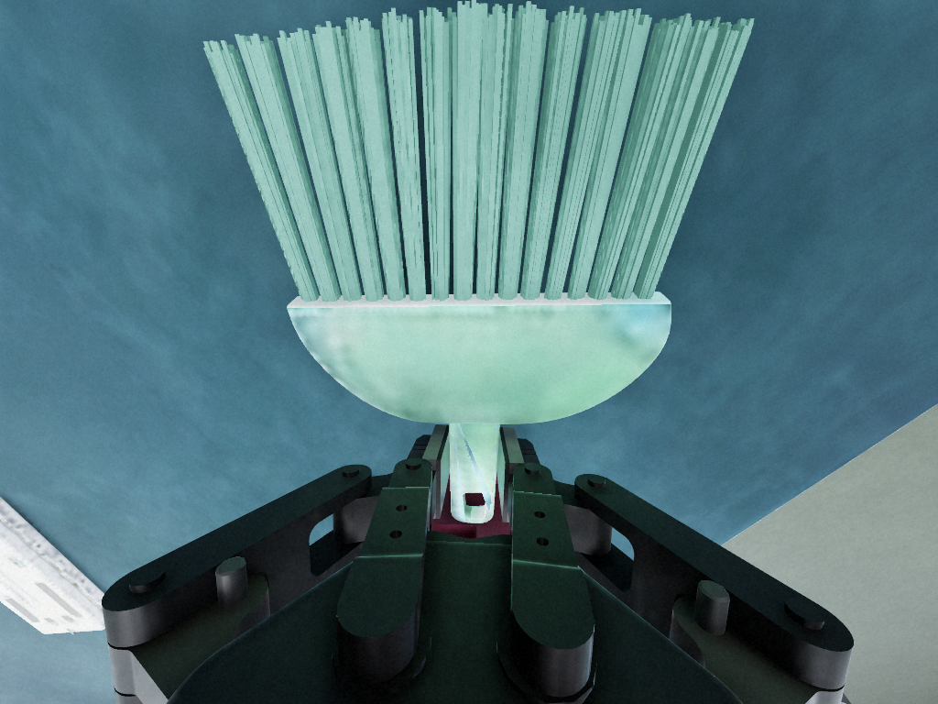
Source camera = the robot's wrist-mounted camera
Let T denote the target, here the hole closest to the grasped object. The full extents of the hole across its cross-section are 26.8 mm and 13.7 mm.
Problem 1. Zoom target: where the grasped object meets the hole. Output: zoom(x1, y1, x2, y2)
zoom(370, 320, 600, 550)
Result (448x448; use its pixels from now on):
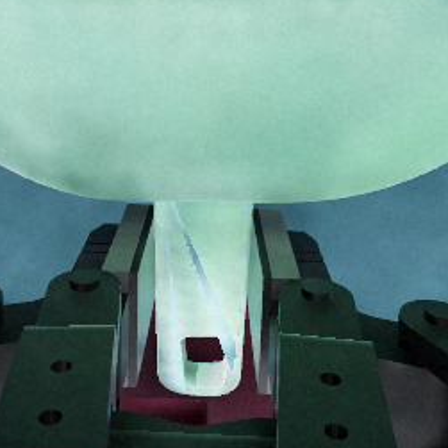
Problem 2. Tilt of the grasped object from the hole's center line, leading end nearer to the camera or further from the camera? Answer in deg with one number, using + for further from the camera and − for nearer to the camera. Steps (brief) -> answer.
If it were straight, the grasped object would be seen about 39° from end-on
It's seen about 31° from end-on
Its tail end leans 39 - 31 = 8° nearer to the camera, so its leading end points further from the camera
=> +8
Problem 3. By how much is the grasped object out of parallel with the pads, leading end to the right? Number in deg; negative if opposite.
0
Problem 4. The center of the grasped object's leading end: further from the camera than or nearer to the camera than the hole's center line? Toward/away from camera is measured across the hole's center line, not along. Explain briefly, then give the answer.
Leading end at [200, 382], hole at [156, 422]
Gap along the axis ≈ 1.0 mm
Pushed straight in, it lands at [200, 385]
Its miss has a component of 37.3 px further from the camera
Scale that way ≈ 3.36 px/mm
Offset = 37.3 / 3.36 = 11.1 mm
=> further
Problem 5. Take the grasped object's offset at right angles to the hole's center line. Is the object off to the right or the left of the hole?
It's off to the right.
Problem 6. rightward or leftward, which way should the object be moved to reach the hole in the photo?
leftward
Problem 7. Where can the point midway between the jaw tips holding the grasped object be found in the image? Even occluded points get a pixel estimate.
[202, 259]
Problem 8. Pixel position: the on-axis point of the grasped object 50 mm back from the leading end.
[204, 260]
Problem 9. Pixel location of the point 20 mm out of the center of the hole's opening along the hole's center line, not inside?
[156, 367]
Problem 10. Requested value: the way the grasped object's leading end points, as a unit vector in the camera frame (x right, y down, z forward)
[-0.01, 0.83, 0.55]
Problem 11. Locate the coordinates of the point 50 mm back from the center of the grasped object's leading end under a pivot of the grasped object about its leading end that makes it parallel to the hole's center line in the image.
[205, 238]
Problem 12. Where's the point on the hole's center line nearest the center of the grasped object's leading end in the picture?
[156, 419]
